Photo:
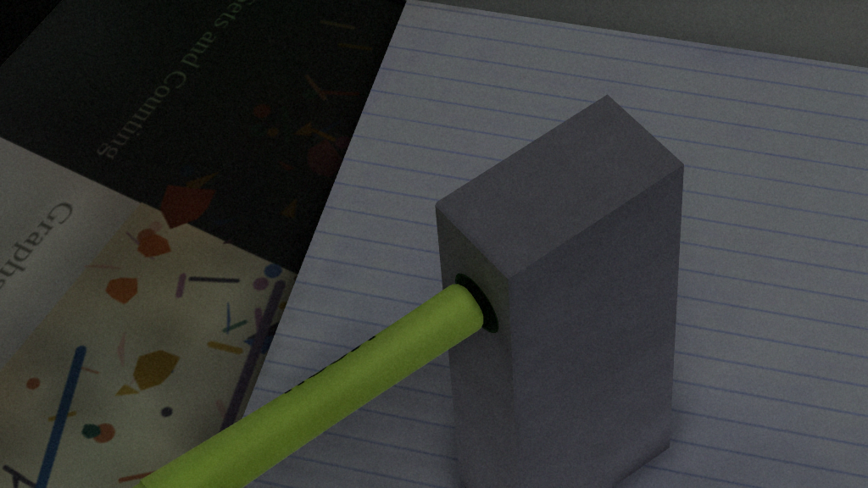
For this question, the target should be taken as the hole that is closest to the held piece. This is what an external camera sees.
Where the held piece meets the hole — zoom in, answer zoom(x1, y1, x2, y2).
zoom(300, 210, 530, 440)
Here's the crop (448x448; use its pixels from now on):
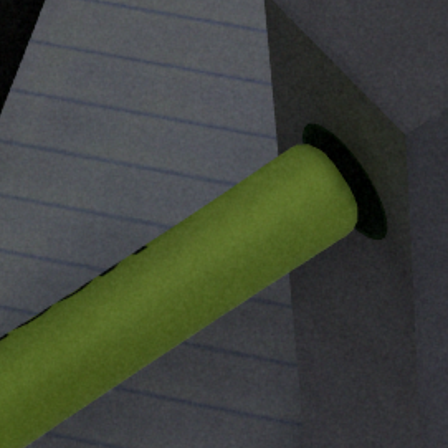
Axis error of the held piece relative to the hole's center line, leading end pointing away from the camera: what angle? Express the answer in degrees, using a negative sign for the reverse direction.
-8
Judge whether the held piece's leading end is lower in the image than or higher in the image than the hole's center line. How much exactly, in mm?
higher, 0.7 mm
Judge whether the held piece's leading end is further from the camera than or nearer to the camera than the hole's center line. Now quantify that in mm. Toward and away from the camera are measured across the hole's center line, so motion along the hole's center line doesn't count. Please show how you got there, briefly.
Leading end at (337, 179), hole at (344, 182)
Gap along the axis ≈ 2.4 mm
Pushed straight in, it lands at (356, 167)
Its miss has a component of 17.5 px nearer to the camera
Scale that way ≈ 3.11 px/mm
Offset = 17.5 / 3.11 = 5.6 mm
So: nearer, 5.6 mm
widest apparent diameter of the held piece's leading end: 99 px
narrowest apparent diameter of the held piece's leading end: 19 px
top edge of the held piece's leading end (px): (310, 137)
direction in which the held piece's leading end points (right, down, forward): [0.83, -0.53, 0.19]
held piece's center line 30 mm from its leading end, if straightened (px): (107, 329)
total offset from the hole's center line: 5.7 mm
